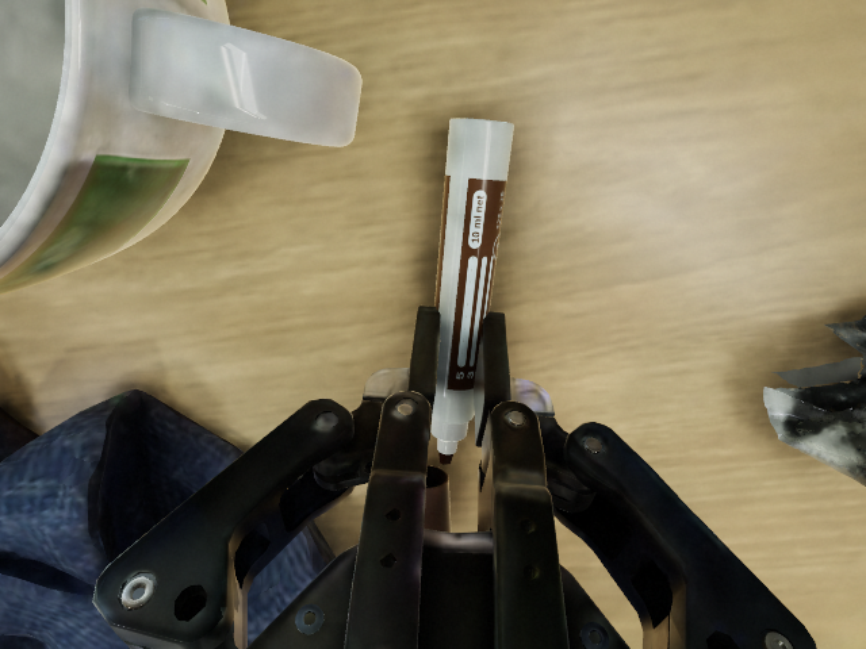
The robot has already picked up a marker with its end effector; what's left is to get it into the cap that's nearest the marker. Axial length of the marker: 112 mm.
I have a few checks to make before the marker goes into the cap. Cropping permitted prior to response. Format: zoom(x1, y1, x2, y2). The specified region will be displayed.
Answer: zoom(380, 380, 520, 520)
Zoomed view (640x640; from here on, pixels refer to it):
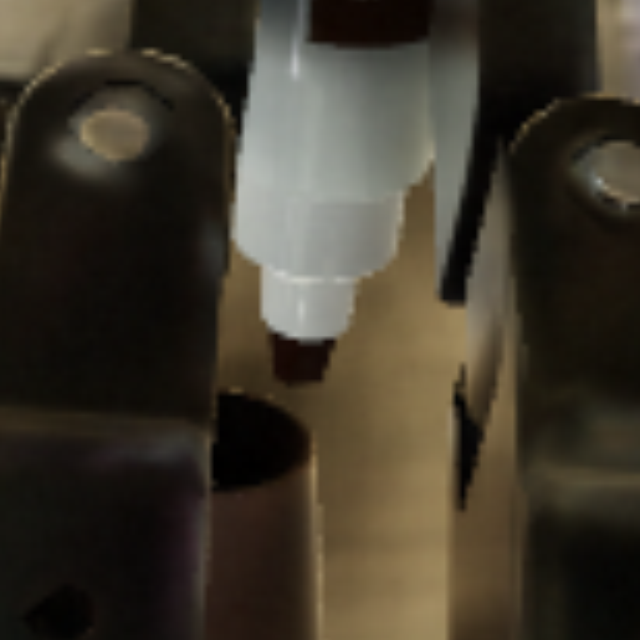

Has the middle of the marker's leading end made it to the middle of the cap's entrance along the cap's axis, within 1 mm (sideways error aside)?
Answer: No
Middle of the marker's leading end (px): (301, 389)
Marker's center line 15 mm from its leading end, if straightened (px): (309, 210)

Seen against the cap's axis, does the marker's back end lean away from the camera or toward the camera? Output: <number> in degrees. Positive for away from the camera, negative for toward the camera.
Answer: -2
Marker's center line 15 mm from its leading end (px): (320, 215)
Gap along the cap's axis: 4.8 mm
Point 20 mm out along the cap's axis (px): (222, 203)
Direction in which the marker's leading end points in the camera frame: [-0.09, 0.95, 0.31]
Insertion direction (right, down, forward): [-0.03, 0.96, 0.27]
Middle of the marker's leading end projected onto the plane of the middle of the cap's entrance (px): (299, 444)

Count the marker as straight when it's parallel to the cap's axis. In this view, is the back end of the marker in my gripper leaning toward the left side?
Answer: No
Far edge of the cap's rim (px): (217, 391)
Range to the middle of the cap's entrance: 19.3 cm
